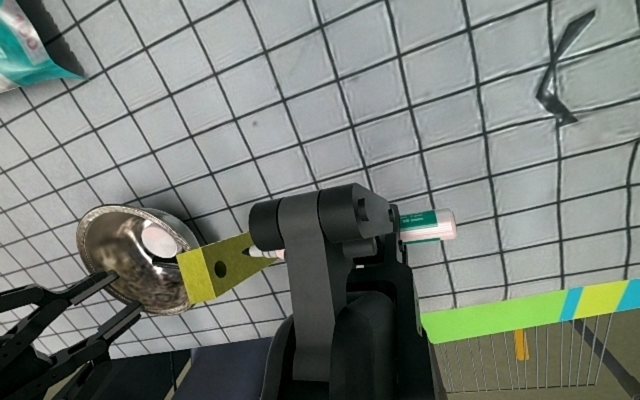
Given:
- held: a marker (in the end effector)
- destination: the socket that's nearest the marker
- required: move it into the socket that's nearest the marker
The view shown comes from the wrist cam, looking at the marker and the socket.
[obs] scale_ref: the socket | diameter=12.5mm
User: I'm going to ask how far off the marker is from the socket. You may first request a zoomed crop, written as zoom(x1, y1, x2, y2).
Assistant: zoom(180, 200, 280, 300)
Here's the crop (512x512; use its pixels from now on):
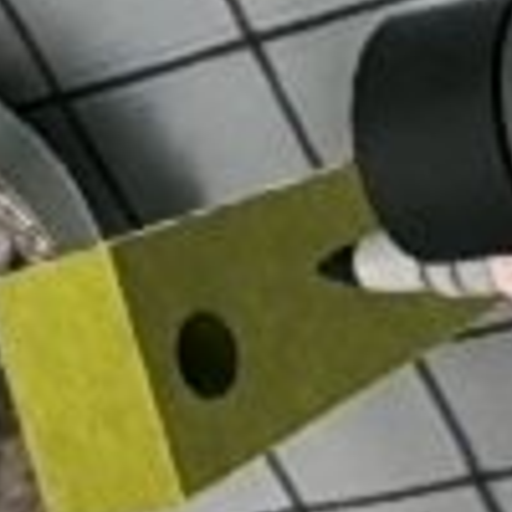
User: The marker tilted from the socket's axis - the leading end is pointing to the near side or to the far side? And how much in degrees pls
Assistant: far side, 1°
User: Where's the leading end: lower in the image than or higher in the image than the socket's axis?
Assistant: higher
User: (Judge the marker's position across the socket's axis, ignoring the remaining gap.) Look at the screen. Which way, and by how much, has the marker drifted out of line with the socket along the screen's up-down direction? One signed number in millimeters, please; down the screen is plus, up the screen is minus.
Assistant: -7.0 mm
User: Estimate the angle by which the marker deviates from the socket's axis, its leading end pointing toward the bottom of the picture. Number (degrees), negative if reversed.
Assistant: -7
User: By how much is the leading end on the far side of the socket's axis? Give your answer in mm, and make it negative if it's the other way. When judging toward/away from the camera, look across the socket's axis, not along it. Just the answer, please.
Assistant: -5.1
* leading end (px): (318, 269)
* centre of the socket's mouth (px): (208, 354)
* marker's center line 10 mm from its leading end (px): (382, 260)
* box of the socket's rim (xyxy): [176, 309, 237, 399]
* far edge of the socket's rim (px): (236, 345)
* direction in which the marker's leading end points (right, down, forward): [-0.93, 0.18, 0.33]
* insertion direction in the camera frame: [-0.91, 0.29, 0.30]
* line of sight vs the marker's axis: 54°
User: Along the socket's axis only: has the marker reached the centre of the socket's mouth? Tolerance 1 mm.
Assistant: no
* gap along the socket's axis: 24.4 mm
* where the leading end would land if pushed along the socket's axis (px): (172, 311)
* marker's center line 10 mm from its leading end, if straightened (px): (382, 251)
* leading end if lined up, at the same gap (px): (352, 314)
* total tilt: 7°
